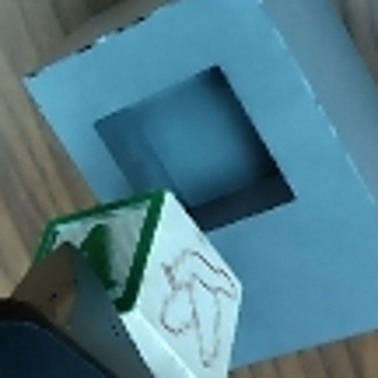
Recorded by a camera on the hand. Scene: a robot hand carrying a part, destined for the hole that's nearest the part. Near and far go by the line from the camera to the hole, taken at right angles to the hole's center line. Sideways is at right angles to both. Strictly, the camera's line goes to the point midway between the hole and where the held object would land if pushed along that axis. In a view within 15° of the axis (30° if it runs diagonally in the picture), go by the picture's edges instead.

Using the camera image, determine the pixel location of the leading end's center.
(145, 251)
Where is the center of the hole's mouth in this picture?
(191, 160)
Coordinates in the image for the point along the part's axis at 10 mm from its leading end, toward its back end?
(134, 289)
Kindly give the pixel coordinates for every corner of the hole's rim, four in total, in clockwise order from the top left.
(90, 123), (218, 63), (297, 199), (168, 246)
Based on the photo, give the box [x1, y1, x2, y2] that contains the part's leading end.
[46, 184, 244, 308]
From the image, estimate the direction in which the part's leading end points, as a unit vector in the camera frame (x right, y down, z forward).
[0.25, -0.66, 0.71]
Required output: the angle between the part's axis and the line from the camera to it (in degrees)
51°
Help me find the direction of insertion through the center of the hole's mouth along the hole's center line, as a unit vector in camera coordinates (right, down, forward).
[0.36, -0.42, 0.83]
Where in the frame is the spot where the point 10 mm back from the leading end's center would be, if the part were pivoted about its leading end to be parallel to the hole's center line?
(128, 278)
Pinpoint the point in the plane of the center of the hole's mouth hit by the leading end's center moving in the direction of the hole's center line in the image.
(177, 198)
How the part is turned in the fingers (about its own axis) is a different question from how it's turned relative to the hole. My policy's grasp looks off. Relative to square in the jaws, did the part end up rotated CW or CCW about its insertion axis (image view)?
CW
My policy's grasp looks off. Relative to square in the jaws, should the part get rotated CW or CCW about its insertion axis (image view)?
CCW
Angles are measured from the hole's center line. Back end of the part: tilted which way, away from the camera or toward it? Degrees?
Away from the camera, 12°
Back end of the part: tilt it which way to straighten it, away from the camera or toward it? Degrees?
Toward the camera, 12°
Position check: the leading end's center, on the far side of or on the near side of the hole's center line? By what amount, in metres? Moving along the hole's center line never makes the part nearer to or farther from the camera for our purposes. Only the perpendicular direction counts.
far side, 0.010 m
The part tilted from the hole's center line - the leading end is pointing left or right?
left
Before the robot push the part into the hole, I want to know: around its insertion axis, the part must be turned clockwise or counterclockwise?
Counterclockwise
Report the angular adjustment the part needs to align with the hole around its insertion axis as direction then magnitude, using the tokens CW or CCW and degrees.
CCW 4
